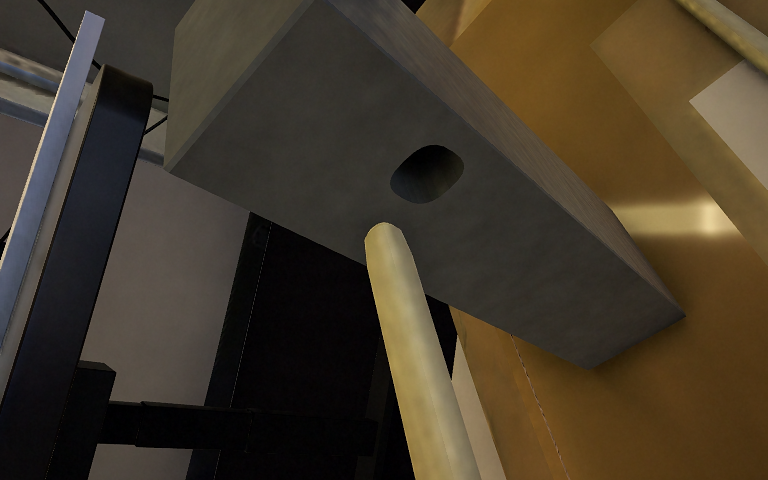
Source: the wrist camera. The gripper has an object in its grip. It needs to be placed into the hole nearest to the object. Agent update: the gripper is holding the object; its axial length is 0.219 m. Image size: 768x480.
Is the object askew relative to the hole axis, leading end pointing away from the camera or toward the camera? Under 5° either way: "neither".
toward
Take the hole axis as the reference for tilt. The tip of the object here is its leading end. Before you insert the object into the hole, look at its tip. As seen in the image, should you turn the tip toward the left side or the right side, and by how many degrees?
The left side, 2 degrees
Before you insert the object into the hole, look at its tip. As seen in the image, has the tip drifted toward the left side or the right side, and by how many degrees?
The right side, 2 degrees
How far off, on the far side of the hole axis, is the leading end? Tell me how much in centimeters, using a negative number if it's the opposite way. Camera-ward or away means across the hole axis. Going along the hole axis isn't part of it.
-0.82
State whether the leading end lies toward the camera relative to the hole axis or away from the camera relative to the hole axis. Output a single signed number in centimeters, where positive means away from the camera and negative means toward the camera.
-0.82
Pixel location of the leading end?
(381, 230)
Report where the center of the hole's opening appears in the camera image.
(427, 175)
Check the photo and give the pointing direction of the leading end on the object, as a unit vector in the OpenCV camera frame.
[-0.22, -0.81, 0.54]
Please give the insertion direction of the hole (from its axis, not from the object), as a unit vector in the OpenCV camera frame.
[-0.22, -0.73, 0.64]
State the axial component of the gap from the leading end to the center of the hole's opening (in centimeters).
1.26 cm
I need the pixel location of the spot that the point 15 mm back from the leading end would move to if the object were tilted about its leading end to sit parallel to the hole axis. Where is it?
(428, 390)
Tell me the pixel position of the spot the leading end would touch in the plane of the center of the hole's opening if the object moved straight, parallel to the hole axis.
(355, 140)
